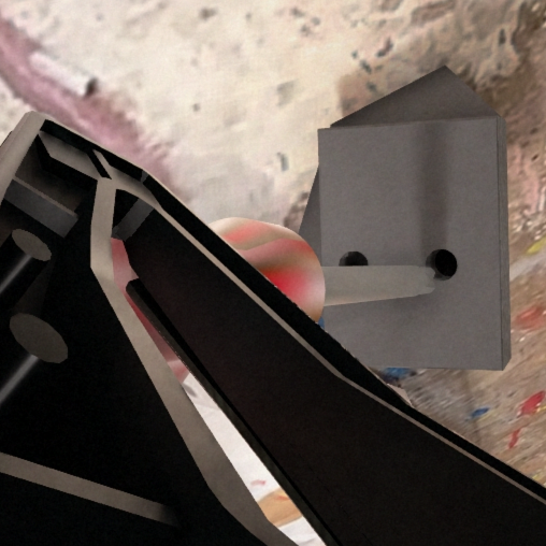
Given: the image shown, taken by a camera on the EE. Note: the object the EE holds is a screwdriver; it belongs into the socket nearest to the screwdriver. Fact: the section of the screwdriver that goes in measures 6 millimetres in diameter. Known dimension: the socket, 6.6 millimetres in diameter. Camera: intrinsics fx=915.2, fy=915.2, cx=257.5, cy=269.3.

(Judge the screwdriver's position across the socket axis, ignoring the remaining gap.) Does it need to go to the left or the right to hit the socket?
right
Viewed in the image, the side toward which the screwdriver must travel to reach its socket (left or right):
Right
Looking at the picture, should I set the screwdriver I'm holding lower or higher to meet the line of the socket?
higher
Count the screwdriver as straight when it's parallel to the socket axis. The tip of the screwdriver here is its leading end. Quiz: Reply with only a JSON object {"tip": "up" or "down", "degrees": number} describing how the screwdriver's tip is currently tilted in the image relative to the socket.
{"tip": "down", "degrees": 4}
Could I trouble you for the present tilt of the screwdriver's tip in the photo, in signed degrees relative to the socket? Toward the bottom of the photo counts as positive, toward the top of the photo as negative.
+4°
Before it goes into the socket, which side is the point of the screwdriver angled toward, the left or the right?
It's angled toward the right.
